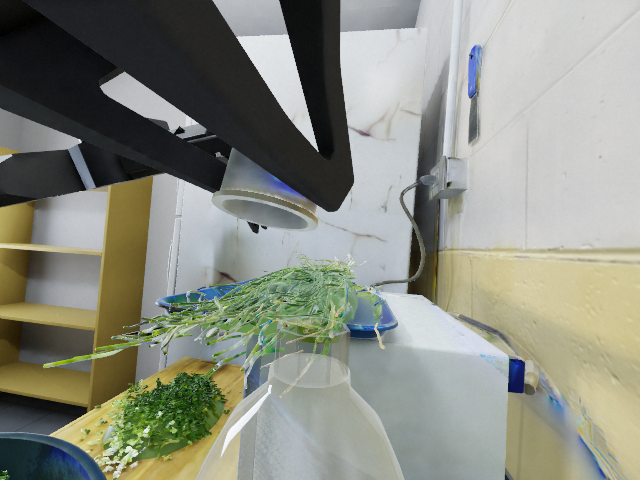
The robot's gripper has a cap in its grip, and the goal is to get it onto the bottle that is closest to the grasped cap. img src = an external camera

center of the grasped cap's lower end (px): [265, 216]
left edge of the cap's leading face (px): [213, 204]
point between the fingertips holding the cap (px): [306, 200]
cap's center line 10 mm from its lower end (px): [273, 186]
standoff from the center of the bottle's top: 35.1 mm
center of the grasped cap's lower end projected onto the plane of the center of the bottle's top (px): [257, 330]
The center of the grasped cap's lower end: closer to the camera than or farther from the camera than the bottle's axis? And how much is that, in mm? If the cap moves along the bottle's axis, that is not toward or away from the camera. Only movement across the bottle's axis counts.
closer, 7.7 mm
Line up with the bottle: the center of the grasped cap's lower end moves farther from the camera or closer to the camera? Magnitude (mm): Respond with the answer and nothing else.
farther, 7.7 mm
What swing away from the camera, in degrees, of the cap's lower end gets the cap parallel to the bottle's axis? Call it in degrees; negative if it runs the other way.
8
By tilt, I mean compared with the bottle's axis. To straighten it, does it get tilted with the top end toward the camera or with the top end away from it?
Top toward
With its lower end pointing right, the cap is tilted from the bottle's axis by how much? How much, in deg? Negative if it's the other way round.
-9
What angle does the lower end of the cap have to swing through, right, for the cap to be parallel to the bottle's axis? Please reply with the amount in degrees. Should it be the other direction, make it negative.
9
